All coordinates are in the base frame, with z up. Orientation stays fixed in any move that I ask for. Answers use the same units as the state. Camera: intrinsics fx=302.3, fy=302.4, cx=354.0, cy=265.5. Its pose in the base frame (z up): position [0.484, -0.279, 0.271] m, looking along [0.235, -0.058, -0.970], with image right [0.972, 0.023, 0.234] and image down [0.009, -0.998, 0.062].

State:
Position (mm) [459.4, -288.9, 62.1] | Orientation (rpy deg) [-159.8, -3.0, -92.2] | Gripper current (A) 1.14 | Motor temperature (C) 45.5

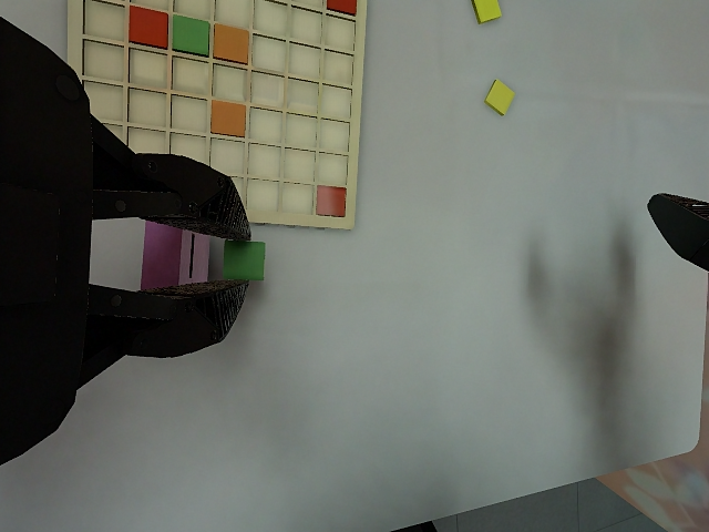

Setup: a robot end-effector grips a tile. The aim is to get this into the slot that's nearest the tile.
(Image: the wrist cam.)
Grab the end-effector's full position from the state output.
[459.4, -288.9, 62.1]
